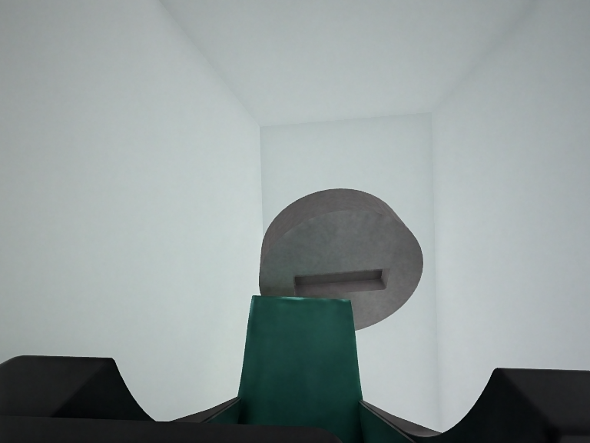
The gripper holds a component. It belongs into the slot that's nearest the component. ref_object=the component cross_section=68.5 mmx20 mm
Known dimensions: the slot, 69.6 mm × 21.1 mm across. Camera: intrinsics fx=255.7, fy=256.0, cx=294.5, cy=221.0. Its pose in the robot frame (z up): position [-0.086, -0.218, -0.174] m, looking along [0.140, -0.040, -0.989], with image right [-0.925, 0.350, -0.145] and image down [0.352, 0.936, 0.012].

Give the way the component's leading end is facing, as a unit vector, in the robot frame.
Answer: [-0.13, -0.60, -0.79]
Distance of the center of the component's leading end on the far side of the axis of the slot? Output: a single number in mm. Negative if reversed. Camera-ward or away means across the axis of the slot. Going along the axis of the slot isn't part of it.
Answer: +4
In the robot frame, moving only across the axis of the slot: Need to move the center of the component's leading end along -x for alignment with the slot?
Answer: Yes
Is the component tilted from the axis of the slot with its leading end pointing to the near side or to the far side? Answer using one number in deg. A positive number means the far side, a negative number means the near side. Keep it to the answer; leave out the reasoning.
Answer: -6
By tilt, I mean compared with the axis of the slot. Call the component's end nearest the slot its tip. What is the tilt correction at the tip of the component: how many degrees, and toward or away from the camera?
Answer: 6° away from the camera
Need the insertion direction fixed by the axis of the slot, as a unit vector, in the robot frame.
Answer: [0.00, -0.53, -0.85]
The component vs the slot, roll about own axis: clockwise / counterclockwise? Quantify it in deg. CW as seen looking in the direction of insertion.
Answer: Clockwise, 4°
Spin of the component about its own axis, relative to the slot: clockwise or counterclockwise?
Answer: Clockwise
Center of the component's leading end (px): [300, 305]
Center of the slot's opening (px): [341, 282]
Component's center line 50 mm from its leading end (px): [299, 382]
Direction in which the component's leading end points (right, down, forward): [0.03, -0.61, 0.79]
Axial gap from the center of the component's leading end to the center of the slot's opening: 10 mm
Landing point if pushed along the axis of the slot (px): [299, 295]
